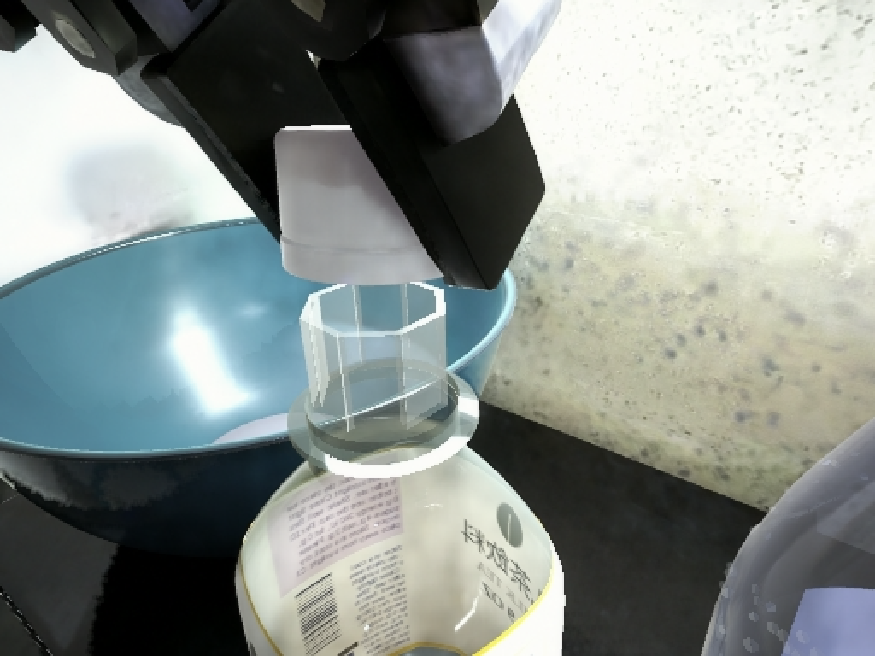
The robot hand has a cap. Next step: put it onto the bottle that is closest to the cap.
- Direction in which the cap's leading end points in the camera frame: [0.01, 0.94, 0.34]
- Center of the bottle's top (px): (374, 303)
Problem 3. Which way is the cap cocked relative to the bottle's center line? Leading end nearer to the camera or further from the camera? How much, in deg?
6° nearer
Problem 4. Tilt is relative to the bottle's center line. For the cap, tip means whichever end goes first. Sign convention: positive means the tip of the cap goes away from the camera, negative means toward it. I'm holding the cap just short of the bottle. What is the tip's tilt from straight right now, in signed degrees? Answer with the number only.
-6
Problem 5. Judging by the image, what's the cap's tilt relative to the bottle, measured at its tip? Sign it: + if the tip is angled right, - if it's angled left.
-2°
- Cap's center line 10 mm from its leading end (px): (376, 196)
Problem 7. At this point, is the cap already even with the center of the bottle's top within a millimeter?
No
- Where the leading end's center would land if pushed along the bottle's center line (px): (381, 299)
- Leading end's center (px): (379, 260)
